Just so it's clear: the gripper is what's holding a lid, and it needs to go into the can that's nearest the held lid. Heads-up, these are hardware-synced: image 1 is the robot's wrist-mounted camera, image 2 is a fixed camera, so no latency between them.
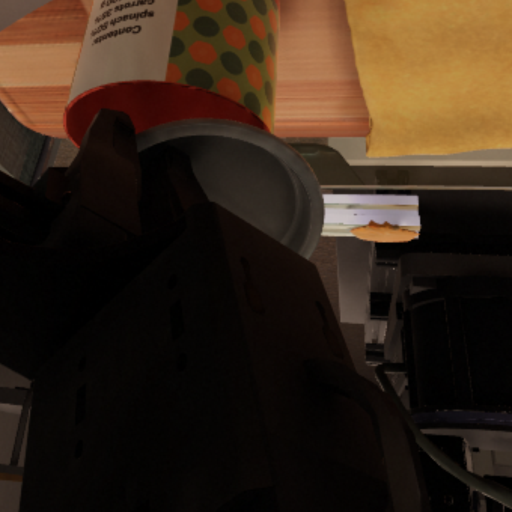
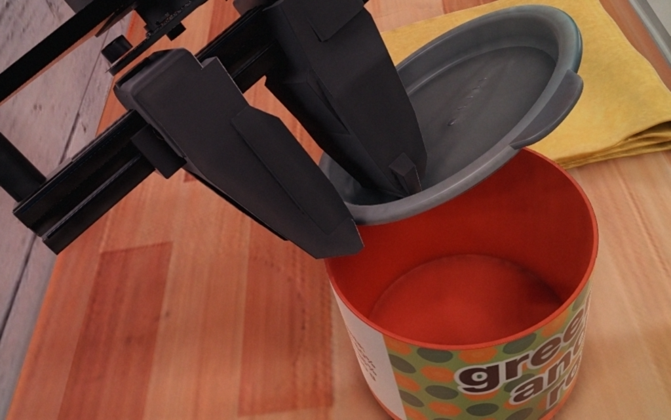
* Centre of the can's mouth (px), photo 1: (167, 140)
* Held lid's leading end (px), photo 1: (202, 207)
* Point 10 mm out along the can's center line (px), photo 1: (162, 170)
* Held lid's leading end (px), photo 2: (448, 127)
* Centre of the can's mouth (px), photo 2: (454, 228)
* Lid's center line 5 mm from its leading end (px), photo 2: (436, 111)
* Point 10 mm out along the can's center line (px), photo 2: (451, 200)
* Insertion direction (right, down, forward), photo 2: [0.20, 0.65, 0.73]
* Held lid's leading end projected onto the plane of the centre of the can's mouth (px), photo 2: (454, 188)
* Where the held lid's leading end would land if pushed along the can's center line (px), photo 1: (209, 143)
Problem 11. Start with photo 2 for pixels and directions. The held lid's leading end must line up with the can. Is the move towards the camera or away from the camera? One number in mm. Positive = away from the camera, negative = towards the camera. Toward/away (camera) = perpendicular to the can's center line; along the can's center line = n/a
-12.7
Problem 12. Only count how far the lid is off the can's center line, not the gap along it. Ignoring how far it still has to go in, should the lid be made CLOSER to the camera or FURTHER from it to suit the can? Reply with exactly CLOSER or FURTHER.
CLOSER
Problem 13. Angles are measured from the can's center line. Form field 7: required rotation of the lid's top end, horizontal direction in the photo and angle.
Right, 26.1°
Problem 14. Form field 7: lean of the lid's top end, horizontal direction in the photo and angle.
Left, 26.1°
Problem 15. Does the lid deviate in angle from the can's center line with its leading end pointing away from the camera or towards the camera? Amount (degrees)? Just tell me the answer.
Towards, 10.9°
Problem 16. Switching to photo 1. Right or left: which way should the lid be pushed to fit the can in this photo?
It should be pushed to the left.
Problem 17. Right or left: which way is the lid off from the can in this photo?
It's off to the right.
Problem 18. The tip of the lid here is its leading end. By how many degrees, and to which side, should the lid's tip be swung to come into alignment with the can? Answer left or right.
4.6 degrees, right
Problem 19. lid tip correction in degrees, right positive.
4.6
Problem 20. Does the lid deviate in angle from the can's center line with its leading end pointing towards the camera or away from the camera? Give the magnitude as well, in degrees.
Away, 27.8°
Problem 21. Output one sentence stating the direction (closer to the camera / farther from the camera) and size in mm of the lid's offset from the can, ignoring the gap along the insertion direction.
The lid is 1.5 mm closer to the camera.
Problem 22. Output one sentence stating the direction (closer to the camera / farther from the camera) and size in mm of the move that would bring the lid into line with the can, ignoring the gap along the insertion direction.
Move it 1.5 mm farther from the camera.
